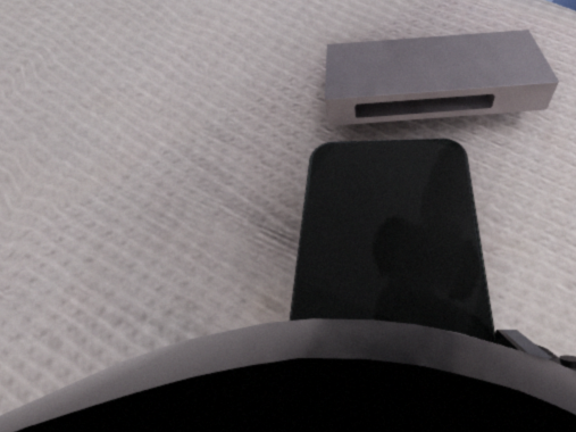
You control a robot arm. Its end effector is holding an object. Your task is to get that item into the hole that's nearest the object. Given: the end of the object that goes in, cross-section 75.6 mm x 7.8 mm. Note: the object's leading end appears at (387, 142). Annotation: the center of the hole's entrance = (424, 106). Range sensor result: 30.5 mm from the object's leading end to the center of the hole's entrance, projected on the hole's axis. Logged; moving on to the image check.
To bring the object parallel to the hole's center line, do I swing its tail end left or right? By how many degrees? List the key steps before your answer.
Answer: Leading end at (387, 142)
50 mm back along its center line: (388, 241)
If it were straight, that would be at (397, 235)
The difference has a component of 10.6 px left
At about 2.39 px/mm, that's 10.6 / 2.39 = 4.4 mm
Its tail end leans asin(4.4 / 50) = 5° that way, so its leading end points right
=> Right, 5°
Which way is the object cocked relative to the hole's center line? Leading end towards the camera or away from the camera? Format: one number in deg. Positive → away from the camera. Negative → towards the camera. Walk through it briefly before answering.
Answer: If it were straight, the object would be seen about 50° from end-on
It's seen about 57° from end-on
Its tail end leans 57 - 50 = 7° away from the camera, so its leading end points towards the camera
=> -7
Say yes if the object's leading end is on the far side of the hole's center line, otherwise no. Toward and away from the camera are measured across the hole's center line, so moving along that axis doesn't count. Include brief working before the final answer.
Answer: Leading end at (387, 142), hole at (424, 106)
Gap along the axis ≈ 30.5 mm
Pushed straight in, it lands at (382, 100)
Its miss has a component of 12.6 px towards the camera
Scale that way ≈ 1.29 px/mm
Offset = 12.6 / 1.29 = 9.8 mm
=> No
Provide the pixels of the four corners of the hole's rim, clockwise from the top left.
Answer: (354, 104), (495, 93), (491, 108), (355, 118)
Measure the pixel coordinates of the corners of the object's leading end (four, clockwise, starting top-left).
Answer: (321, 140), (454, 136), (452, 144), (324, 148)
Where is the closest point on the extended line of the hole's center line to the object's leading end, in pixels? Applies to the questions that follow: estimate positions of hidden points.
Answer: (433, 147)
